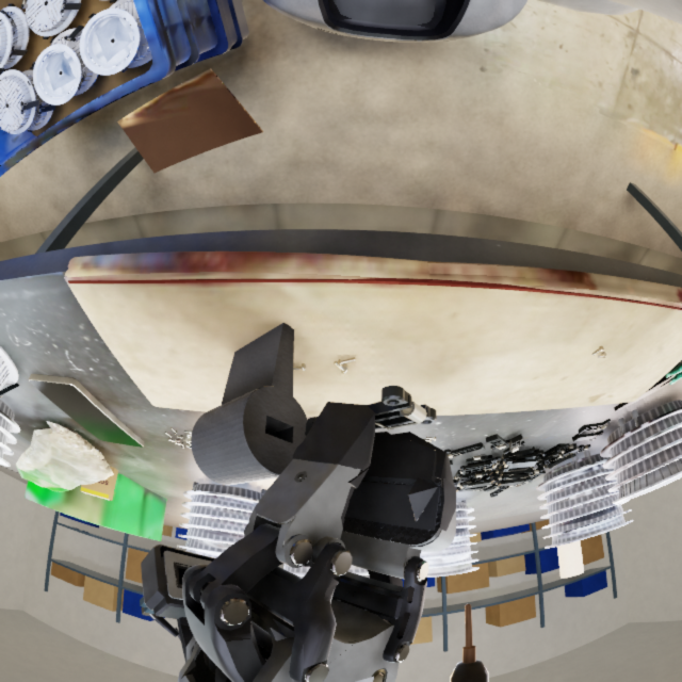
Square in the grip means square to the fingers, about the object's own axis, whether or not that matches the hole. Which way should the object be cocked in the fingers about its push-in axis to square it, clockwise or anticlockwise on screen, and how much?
clockwise, 7°

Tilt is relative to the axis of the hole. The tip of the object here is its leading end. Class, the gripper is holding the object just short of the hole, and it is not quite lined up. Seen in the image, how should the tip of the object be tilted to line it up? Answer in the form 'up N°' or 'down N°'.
down 5°

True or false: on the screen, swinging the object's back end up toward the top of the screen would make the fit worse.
False

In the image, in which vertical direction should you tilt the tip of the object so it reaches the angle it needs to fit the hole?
Down

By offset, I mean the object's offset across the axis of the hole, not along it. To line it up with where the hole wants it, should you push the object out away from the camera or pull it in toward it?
Pull in

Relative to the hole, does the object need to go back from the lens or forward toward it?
Forward toward the lens, 2.3 mm.

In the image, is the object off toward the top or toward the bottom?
Bottom

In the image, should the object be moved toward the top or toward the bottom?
Top

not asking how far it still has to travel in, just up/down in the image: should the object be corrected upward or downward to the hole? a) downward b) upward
b

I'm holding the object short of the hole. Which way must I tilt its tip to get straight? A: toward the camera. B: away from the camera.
A

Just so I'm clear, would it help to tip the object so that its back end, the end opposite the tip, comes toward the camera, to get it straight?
No
